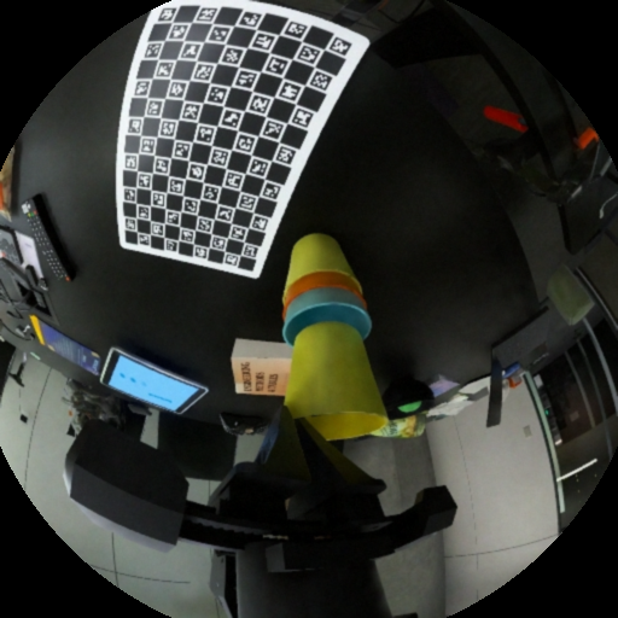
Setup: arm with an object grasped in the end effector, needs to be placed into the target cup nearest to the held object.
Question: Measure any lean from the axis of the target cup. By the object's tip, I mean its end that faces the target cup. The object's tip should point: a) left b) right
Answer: a
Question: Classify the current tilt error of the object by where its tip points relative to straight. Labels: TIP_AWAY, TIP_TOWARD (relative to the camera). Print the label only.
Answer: TIP_AWAY
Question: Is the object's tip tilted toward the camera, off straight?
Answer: No.
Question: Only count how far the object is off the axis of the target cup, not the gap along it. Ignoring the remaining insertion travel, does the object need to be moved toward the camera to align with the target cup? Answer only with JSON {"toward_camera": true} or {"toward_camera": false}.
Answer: {"toward_camera": true}
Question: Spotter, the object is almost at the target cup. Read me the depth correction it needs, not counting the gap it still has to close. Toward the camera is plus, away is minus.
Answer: +7.1 mm
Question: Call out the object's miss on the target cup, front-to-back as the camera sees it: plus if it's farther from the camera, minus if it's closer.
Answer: +7.1 mm
